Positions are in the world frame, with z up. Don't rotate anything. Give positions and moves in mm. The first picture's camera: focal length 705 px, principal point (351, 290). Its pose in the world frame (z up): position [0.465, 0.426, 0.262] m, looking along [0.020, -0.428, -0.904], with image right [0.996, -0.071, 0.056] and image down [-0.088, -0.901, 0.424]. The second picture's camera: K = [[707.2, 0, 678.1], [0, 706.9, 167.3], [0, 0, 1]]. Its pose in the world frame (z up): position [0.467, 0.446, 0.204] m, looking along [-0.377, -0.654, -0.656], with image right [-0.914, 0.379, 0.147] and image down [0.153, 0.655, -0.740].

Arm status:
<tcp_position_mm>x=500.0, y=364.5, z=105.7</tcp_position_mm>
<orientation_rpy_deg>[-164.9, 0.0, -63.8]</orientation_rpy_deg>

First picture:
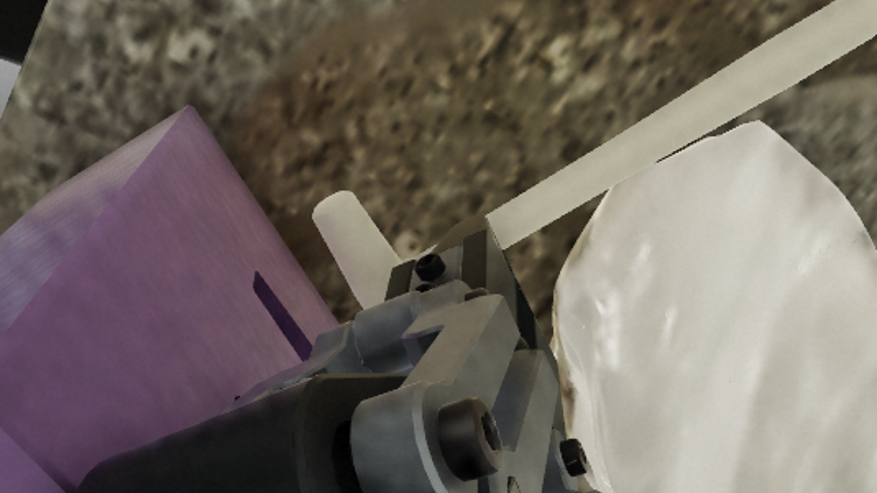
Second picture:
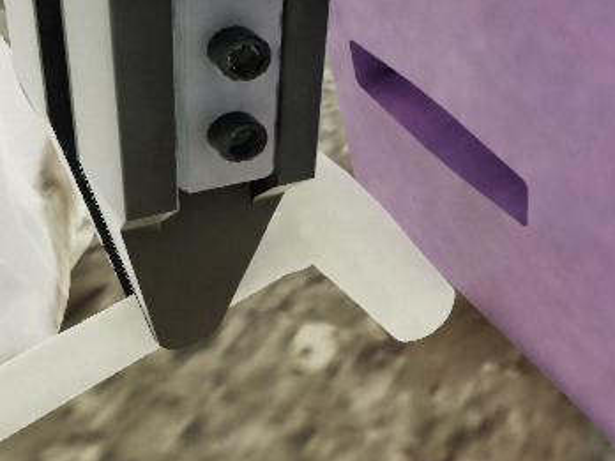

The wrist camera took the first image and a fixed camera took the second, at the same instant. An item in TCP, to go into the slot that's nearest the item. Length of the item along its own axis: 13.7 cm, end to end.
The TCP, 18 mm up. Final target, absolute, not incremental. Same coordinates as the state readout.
x=500.0, y=364.5, z=123.7
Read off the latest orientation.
[-164.9, 0.0, -63.8]
